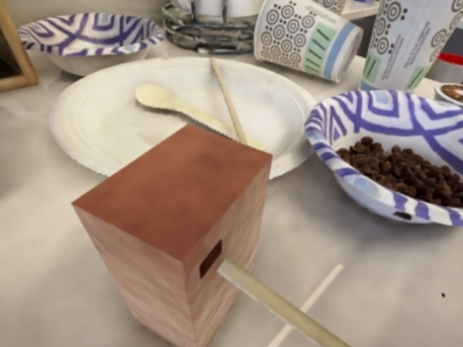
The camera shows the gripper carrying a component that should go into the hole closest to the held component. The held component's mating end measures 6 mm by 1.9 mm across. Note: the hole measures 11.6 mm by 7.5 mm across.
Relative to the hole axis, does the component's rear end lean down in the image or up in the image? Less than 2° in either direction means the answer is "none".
Down
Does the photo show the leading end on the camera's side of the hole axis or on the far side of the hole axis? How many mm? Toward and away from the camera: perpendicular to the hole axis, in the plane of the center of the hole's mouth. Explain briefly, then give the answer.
Leading end at x=221, y=263, hole at x=211, y=258
Gap along the axis ≈ 3.2 mm
Pushed straight in, it lands at x=211, y=258
Its miss has a component of 0.6 px away from the camera
Scale that way ≈ 1.09 px/mm
Offset = 0.6 / 1.09 = 0.6 mm
=> Far side, 0.6 mm
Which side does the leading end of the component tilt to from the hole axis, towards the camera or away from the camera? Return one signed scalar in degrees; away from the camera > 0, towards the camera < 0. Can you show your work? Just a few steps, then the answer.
If it were straight, the component would be seen about 74° from end-on
It's seen about 93° from end-on
Its rear end leans 93 - 74 = 19° away from the camera, so its leading end points towards the camera
=> -19
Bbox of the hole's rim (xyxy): [199, 237, 221, 280]
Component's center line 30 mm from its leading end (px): x=305, y=319
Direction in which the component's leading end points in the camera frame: [-0.83, -0.56, -0.04]
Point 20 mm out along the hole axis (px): x=273, y=290
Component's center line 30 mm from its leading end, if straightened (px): x=318, y=313
